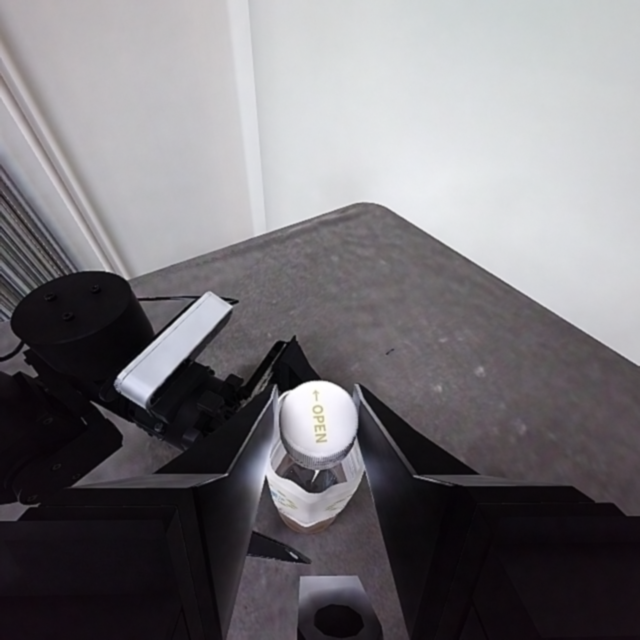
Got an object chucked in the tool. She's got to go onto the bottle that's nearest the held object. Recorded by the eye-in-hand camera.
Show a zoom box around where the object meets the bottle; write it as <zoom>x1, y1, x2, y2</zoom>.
<zoom>180, 320, 410, 550</zoom>
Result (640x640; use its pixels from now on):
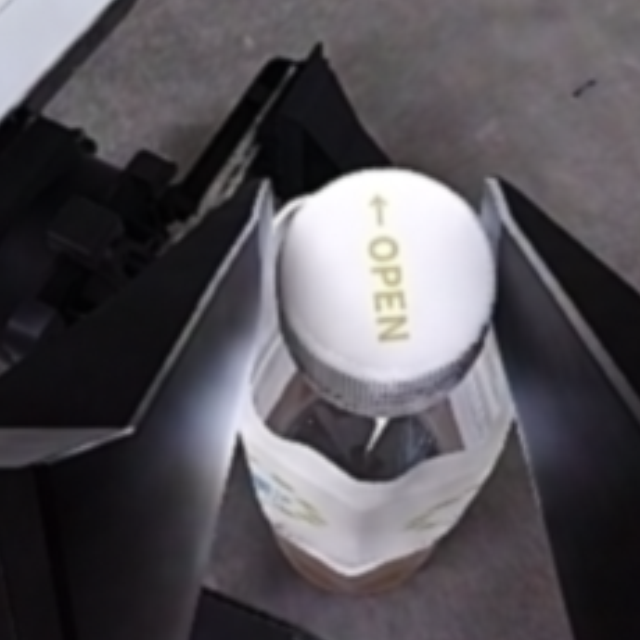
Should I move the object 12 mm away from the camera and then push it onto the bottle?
Yes. It's already straight, so go ahead.
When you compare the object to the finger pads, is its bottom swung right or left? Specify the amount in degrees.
0°
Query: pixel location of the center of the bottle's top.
[391, 234]
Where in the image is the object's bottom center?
[383, 307]
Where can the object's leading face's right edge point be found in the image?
[485, 321]
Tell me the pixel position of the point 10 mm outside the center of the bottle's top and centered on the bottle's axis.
[395, 205]
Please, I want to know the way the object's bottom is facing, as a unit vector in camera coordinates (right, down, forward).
[-0.04, 0.66, 0.75]
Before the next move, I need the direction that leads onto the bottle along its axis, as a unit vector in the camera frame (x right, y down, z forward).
[-0.05, 0.65, 0.76]
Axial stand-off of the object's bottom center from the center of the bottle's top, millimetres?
3 mm
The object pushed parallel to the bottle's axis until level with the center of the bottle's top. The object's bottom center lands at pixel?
[382, 313]
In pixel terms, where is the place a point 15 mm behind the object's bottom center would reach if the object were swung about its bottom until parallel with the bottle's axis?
[388, 266]
